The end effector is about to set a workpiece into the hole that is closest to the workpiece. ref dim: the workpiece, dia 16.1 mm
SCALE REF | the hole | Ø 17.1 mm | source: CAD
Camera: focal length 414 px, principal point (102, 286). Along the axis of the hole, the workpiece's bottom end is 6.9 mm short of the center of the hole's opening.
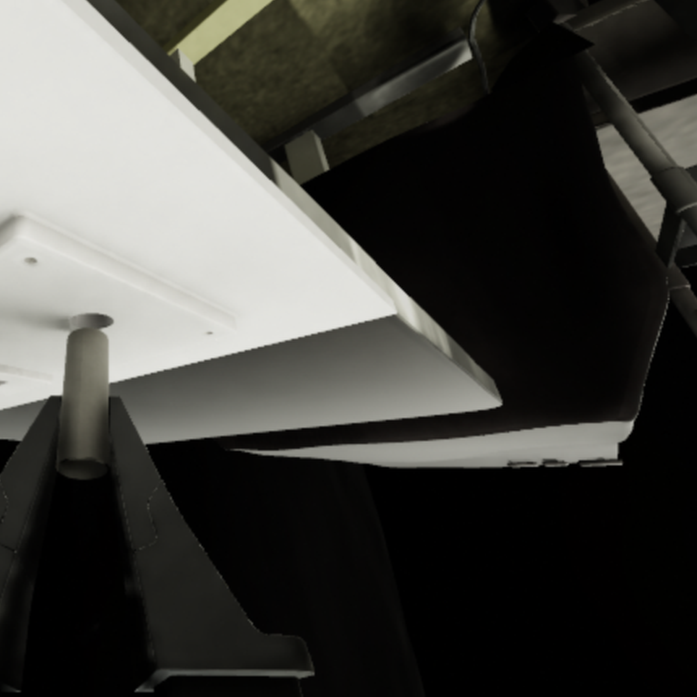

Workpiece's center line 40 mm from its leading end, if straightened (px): (86, 451)

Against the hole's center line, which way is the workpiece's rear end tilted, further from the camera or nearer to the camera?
Nearer

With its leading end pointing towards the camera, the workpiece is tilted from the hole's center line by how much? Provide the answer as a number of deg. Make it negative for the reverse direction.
-19
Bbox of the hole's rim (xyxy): [69, 313, 113, 329]

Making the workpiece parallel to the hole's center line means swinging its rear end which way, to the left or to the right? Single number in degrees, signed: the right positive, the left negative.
1

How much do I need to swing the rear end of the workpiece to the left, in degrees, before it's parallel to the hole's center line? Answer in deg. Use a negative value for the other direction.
-1
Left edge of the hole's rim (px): (69, 321)
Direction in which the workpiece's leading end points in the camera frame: [0.01, -0.70, 0.71]
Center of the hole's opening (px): (91, 321)
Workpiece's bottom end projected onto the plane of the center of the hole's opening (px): (88, 323)
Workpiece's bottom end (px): (87, 339)
